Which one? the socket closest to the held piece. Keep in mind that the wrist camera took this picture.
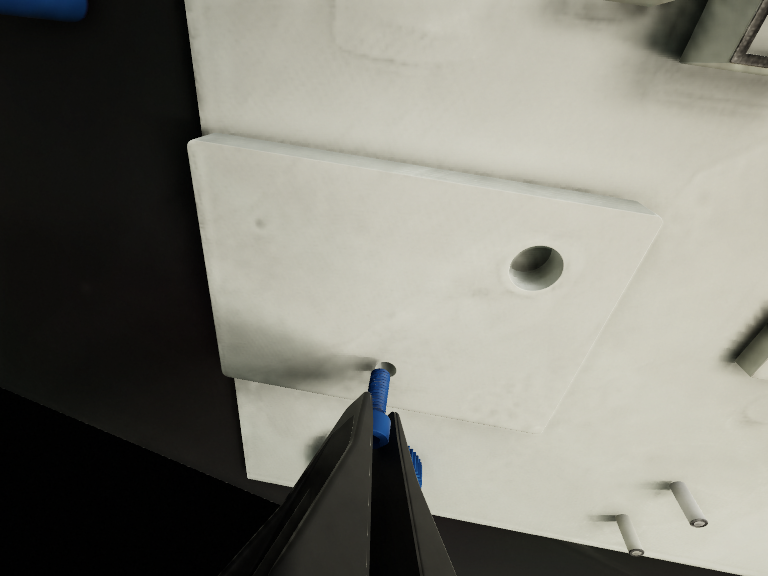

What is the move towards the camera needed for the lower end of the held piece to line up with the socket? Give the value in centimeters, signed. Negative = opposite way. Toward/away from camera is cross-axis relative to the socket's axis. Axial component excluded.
-0.30

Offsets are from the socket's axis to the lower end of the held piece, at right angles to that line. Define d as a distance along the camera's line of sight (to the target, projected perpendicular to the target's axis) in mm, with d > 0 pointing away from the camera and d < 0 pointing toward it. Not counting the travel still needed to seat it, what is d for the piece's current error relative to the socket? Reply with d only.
-3.0

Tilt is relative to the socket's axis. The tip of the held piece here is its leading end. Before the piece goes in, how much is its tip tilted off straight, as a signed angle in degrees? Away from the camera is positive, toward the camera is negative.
-6°

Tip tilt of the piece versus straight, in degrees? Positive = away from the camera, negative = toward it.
-6°

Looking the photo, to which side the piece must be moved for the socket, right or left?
Right

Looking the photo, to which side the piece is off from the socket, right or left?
Left

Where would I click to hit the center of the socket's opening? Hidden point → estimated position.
(385, 370)

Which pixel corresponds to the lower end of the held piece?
(380, 374)

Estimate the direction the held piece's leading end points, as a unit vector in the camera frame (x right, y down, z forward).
[0.12, -0.61, 0.78]

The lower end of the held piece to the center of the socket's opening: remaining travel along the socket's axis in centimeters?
0.62 cm

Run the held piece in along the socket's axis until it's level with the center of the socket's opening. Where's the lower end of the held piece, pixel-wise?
(382, 364)
